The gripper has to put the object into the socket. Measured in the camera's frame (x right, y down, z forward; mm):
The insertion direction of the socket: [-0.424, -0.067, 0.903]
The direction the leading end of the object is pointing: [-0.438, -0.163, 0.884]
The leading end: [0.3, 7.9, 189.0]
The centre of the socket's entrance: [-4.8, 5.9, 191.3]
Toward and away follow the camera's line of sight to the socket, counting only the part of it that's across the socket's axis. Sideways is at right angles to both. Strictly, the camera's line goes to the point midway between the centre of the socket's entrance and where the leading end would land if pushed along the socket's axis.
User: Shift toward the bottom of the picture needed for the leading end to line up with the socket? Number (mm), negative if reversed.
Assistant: -0.8
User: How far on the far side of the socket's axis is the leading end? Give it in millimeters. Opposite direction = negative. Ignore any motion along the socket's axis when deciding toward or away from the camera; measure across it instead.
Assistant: 3.9
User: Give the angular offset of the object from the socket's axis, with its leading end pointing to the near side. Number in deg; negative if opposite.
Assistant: 2.4
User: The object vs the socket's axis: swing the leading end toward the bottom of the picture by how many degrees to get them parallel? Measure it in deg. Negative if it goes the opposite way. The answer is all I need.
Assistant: 5.1
